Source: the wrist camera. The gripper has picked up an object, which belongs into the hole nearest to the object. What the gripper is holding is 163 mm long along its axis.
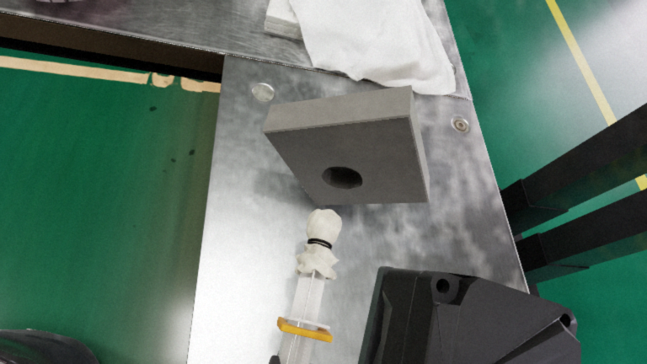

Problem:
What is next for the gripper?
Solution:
Tilt the object's tail end 3° right and 7° toward the camera, pivoting on its leading end. Shift the object 5.1 mm right. Then push it straight in.
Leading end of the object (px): (327, 211)
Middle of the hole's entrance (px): (342, 178)
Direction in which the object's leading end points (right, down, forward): [0.21, -0.89, 0.40]
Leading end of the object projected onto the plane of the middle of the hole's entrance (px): (333, 176)
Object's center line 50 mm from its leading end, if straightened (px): (312, 301)
